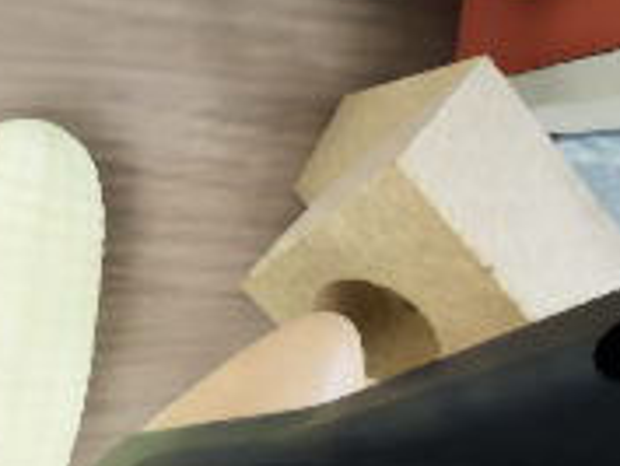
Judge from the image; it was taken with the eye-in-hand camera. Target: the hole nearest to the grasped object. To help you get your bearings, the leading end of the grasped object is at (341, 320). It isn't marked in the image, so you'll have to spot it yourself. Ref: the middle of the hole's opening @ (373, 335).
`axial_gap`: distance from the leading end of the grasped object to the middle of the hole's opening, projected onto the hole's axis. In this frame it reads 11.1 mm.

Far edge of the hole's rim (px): (349, 367)
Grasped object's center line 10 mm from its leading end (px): (309, 373)
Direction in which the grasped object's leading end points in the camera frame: [0.49, -0.77, 0.41]
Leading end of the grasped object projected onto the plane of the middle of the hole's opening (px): (373, 275)

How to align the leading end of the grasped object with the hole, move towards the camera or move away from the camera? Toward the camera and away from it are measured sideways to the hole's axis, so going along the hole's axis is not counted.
Away

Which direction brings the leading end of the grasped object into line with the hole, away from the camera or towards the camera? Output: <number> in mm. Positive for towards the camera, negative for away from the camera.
-12.3

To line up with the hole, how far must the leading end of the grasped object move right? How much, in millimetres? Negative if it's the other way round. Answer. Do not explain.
+5.7

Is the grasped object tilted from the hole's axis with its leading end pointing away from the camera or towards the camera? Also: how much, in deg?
9 degrees towards
